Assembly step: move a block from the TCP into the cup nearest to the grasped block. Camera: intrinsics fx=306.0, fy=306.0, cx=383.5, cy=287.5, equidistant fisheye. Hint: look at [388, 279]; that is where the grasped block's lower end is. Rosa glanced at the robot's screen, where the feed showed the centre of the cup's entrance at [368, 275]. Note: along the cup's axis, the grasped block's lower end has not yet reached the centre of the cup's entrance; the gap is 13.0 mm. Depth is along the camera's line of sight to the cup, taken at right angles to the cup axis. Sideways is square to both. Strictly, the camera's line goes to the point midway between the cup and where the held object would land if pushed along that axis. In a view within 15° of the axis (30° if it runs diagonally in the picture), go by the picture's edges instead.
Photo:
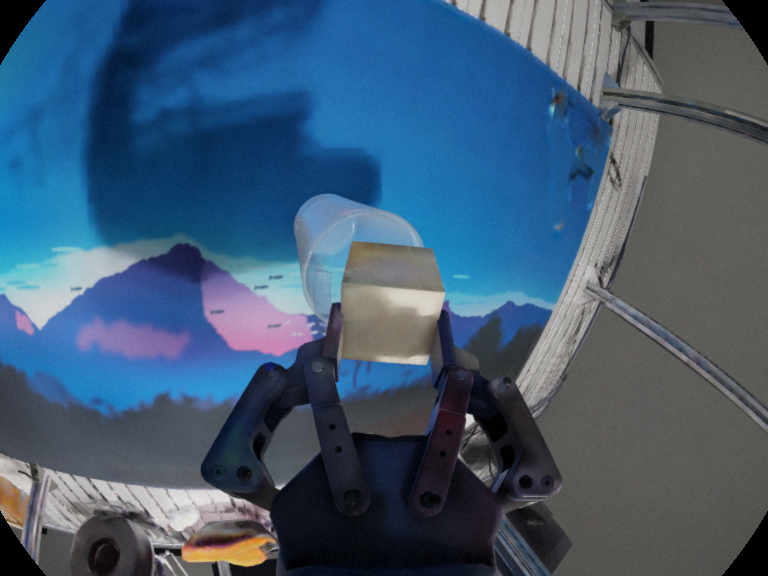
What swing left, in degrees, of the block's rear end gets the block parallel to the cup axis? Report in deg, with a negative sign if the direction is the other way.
-21
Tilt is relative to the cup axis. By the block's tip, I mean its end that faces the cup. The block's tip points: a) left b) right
b
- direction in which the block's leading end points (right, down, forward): [0.01, -0.53, 0.85]
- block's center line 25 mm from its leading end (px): [388, 301]
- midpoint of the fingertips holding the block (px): [388, 314]
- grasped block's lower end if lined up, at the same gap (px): [375, 284]
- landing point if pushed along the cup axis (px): [381, 271]
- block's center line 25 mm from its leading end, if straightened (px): [405, 297]
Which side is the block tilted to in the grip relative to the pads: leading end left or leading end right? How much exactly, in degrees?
1° right
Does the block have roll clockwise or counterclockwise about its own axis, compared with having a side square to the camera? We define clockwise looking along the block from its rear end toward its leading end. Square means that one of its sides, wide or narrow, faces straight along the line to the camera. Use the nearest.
clockwise
